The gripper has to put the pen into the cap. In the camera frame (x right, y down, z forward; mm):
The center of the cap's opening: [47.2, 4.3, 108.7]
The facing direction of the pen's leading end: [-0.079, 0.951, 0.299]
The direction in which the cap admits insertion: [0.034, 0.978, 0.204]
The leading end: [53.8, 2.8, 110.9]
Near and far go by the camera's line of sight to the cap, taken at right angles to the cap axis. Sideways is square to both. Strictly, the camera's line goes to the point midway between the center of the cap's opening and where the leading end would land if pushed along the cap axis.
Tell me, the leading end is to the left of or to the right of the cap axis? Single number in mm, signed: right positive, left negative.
5.0

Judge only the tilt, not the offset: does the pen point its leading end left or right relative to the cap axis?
left

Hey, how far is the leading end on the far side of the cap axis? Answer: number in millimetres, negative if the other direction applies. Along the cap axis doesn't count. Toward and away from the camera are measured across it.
5.0

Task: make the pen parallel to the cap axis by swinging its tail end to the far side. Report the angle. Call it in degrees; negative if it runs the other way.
2.4
